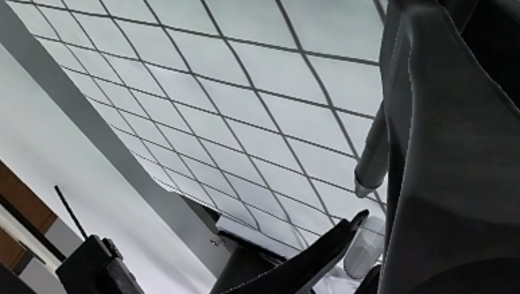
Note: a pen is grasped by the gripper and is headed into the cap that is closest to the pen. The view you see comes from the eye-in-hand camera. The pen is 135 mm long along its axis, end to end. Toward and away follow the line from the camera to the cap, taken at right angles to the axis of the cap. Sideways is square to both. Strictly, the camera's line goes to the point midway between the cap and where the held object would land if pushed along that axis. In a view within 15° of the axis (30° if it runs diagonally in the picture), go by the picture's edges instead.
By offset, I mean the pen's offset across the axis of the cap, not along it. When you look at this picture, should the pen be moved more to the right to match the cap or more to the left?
right

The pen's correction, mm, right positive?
9 mm

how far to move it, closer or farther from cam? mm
closer, 5 mm

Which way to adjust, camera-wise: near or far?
Near.

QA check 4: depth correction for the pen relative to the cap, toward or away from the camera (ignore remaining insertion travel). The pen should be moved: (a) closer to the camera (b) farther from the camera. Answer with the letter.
a
